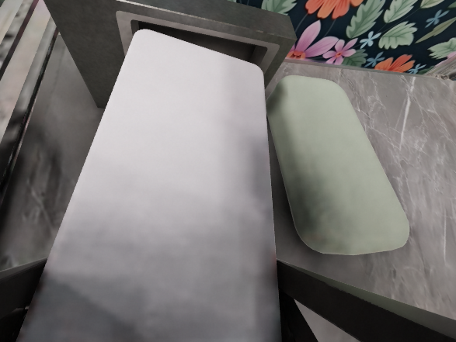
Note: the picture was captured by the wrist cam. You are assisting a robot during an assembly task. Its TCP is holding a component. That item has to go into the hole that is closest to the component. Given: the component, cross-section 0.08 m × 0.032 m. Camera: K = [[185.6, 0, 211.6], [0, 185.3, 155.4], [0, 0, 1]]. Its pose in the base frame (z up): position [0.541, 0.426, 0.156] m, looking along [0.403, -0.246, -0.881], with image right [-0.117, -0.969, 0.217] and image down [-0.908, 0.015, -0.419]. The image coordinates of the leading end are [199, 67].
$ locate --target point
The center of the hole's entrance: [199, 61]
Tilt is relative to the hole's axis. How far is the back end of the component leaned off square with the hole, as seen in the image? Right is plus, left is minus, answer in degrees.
-5°

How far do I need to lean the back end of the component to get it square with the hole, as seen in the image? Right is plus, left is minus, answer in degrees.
5°

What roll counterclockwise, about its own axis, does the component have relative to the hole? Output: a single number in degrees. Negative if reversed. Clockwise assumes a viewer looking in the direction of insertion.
-4

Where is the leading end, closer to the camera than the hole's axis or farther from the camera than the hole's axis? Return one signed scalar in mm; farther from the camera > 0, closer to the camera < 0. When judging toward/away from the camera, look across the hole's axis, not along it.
-0.1

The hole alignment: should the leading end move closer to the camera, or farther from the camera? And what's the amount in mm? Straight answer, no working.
Farther, 0.1 mm

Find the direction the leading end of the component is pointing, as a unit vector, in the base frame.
[0.98, -0.18, 0.02]

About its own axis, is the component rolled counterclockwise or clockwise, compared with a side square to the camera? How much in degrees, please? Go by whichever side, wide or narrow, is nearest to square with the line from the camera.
Clockwise, 7°

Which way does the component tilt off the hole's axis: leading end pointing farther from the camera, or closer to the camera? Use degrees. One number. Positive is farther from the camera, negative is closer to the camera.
-1

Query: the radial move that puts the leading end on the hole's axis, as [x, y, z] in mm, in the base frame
[0.0, -0.1, -0.1]

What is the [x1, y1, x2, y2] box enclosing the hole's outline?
[129, 18, 268, 89]

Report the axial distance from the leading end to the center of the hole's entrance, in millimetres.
6.5 mm

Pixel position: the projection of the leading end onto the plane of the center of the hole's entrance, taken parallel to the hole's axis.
[199, 61]

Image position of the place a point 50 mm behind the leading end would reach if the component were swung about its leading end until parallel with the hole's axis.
[199, 129]

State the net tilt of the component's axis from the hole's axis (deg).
5°
